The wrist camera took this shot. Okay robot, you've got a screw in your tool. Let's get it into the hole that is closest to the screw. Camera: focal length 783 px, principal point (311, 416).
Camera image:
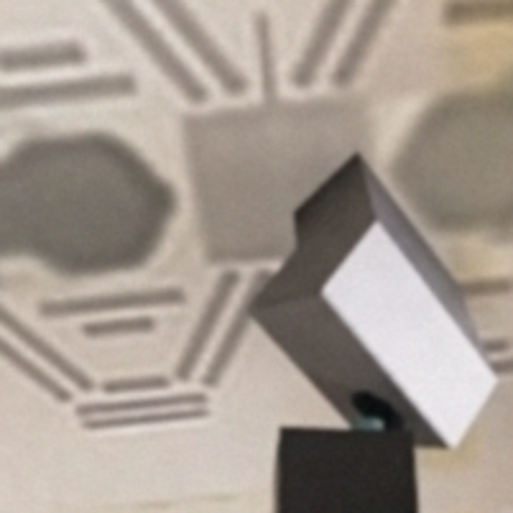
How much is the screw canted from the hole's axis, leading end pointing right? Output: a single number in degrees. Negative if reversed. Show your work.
Leading end at (367, 421)
10 mm back along its center line: (363, 486)
If it were straight, that would be at (330, 474)
The difference has a component of 33.9 px right
At about 7.11 px/mm, that's 33.9 / 7.11 = 4.8 mm
Its tail end leans asin(4.8 / 10) = 29° that way, so its leading end points left
Answer: -29
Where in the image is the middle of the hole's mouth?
(377, 412)
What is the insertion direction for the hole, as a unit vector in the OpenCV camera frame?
[0.55, -0.74, 0.38]
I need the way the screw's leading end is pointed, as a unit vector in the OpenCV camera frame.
[0.09, -0.93, 0.37]
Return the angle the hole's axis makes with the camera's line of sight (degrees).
65
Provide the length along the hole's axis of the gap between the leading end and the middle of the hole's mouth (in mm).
2.2
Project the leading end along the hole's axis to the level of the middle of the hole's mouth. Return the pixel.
(375, 410)
